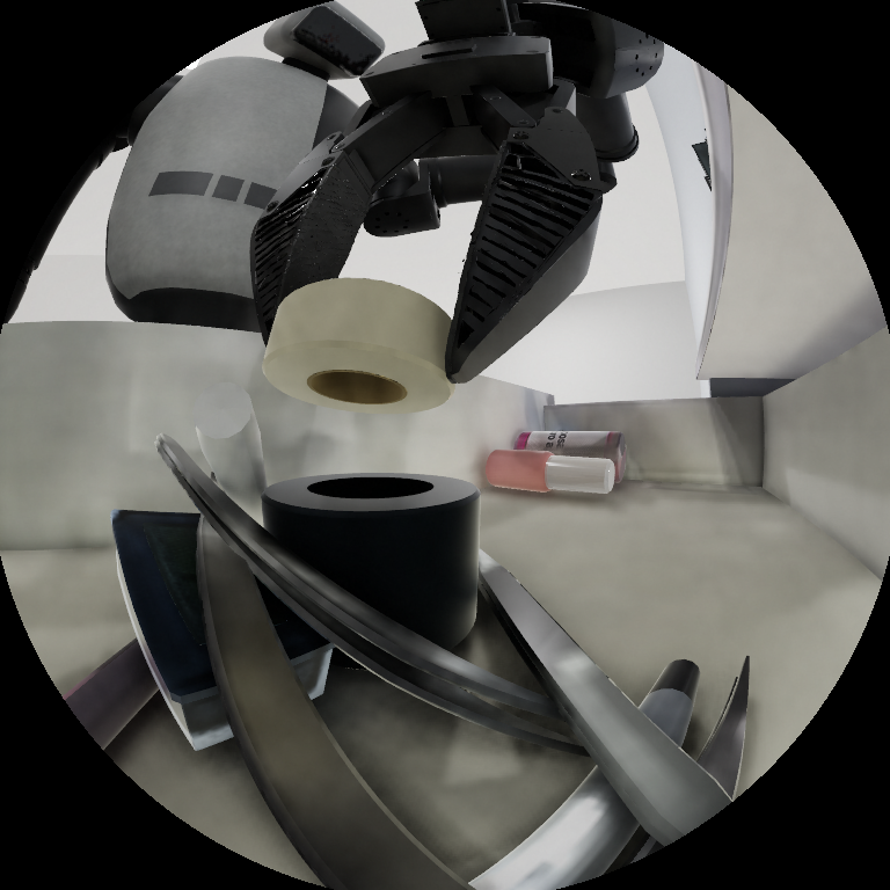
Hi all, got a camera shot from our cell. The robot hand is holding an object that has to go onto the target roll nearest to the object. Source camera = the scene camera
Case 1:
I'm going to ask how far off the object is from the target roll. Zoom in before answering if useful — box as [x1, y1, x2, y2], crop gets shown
[120, 190, 600, 670]
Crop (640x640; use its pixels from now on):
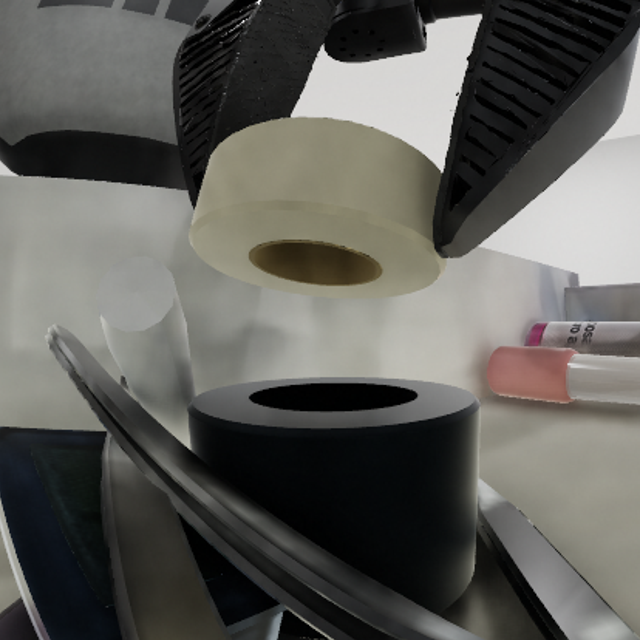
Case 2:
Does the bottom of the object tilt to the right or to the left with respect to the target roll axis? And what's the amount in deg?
left, 6.1°
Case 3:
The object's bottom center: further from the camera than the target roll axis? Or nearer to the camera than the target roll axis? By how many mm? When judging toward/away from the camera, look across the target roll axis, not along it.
nearer, 1.1 mm
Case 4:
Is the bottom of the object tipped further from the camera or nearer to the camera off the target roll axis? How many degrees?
nearer, 10.4°
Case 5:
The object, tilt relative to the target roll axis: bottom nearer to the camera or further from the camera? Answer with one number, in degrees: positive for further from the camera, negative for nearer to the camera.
-10.4
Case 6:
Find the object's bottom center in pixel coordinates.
(315, 266)
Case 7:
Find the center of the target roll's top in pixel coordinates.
(333, 394)
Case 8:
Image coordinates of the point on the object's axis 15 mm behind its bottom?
(326, 194)
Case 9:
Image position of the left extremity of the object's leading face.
(192, 254)
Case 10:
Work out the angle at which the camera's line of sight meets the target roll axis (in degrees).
80.7°
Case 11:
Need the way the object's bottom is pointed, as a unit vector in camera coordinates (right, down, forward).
[-0.06, 0.98, -0.17]
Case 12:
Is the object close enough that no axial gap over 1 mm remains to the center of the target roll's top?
no
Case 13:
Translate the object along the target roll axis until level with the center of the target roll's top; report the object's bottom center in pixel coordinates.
(315, 395)
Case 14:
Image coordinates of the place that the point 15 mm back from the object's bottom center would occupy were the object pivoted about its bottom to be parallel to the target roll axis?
(318, 188)
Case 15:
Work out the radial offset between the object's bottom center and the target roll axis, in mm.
3.5 mm
